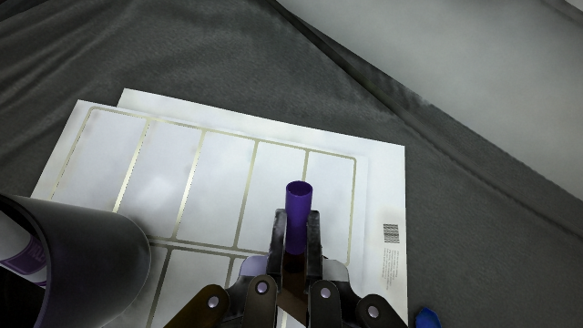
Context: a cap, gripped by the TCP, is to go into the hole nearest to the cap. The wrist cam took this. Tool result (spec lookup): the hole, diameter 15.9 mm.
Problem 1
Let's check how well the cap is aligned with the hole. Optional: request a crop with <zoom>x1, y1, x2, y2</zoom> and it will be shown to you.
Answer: <zoom>220, 180, 350, 310</zoom>
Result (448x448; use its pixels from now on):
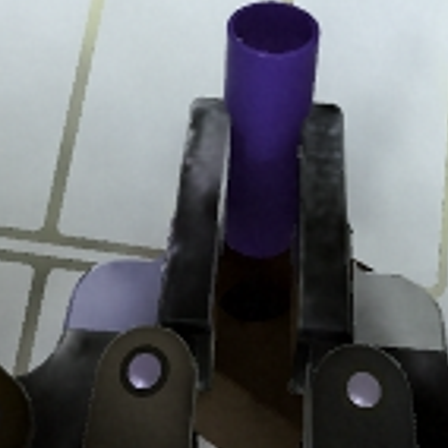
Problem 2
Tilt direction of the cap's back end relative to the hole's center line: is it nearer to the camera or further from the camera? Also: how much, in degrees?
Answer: 6° further
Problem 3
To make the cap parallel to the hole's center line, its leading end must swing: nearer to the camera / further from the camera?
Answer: further
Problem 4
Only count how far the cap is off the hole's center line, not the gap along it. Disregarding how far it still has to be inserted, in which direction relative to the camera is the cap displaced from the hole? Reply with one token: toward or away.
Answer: away
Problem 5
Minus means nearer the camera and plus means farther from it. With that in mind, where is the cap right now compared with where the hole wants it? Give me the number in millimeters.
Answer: +8.1 mm
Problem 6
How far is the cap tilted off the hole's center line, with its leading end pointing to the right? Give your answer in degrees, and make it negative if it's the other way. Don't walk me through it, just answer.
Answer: -4
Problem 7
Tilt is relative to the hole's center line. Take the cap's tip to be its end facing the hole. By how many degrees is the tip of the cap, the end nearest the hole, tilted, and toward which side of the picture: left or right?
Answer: 4° to the left
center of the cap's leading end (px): (258, 224)
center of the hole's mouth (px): (255, 277)
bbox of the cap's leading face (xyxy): [218, 192, 299, 258]
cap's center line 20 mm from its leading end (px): (264, 142)
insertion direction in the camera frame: [0.03, 0.81, 0.59]
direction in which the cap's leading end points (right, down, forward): [-0.04, 0.86, 0.51]
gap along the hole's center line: 3.8 mm
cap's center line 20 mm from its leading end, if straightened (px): (256, 151)
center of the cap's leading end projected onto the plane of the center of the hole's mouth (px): (259, 236)
